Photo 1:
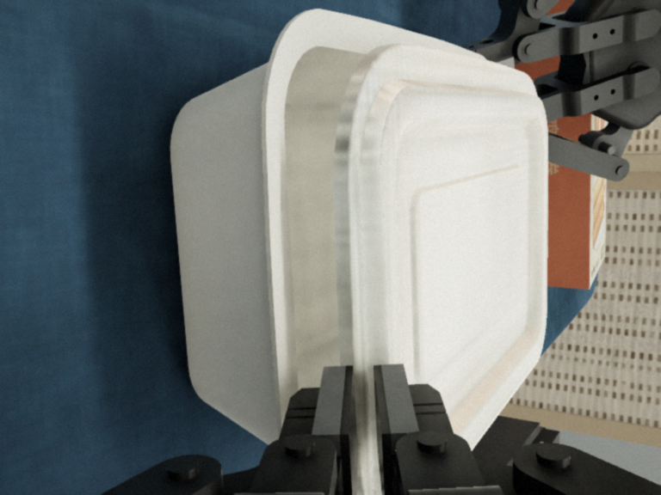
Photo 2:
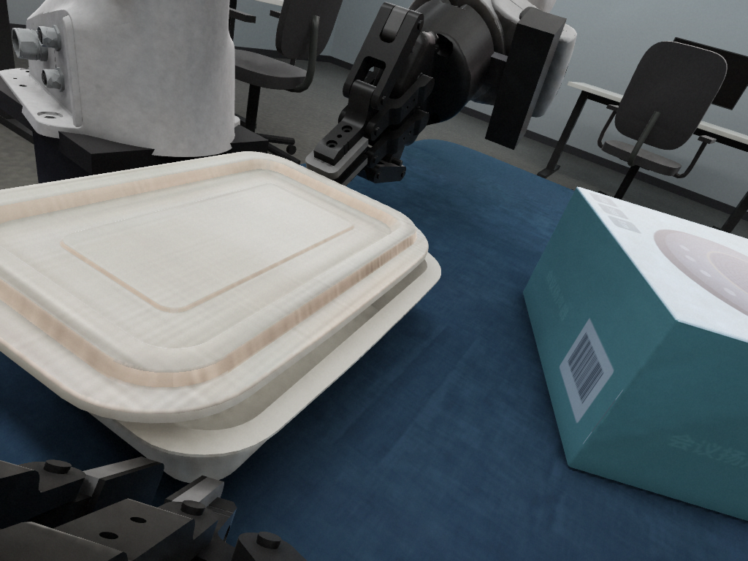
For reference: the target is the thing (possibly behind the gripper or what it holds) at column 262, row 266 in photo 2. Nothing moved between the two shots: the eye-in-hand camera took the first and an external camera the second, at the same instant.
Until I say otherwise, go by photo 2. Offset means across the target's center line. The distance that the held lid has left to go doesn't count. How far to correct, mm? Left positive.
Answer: -13 mm
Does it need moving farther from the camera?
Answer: Yes.
